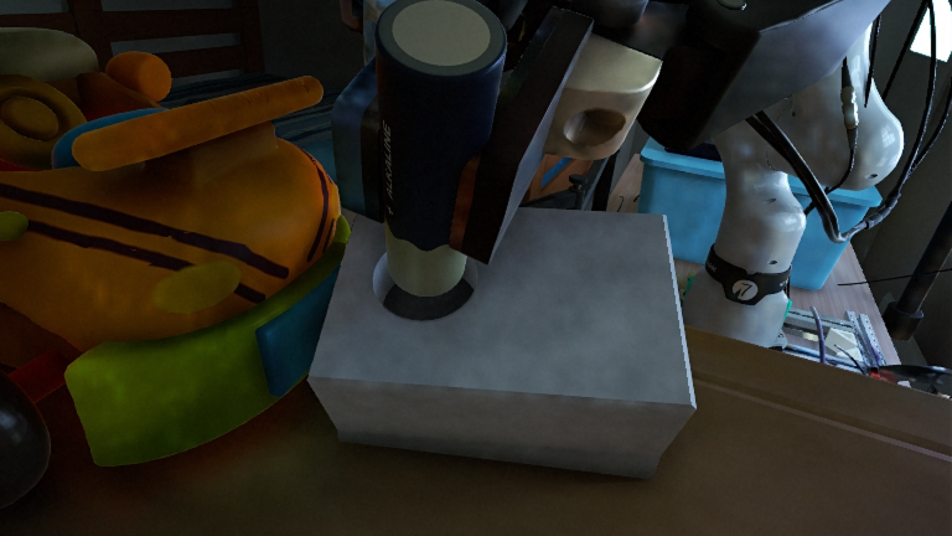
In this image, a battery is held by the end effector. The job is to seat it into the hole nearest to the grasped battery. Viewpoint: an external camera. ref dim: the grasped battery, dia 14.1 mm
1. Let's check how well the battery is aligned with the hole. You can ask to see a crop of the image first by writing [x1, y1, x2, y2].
[260, 0, 650, 390]
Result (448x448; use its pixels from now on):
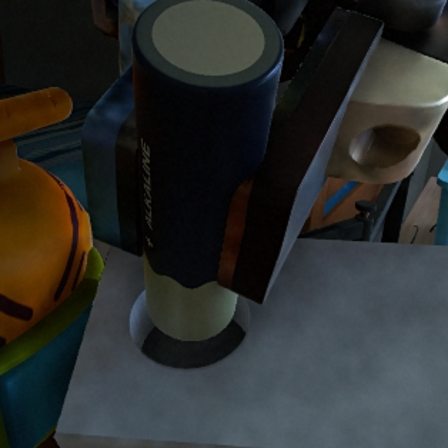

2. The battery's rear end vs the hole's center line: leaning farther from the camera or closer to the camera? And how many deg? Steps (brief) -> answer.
If it were straight, the battery would be seen about 37° from end-on
It's seen about 29° from end-on
Its rear end leans 37 - 29 = 8° closer to the camera, so its leading end points farther from the camera
So: 8° closer

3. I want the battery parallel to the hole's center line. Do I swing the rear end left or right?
Left

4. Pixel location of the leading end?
(190, 306)

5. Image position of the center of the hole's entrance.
(189, 317)

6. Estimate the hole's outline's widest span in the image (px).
121

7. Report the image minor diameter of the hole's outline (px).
97

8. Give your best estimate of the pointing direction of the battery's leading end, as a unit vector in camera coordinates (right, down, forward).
[-0.11, 0.49, 0.87]

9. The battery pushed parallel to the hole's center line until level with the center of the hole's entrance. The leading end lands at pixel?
(192, 314)
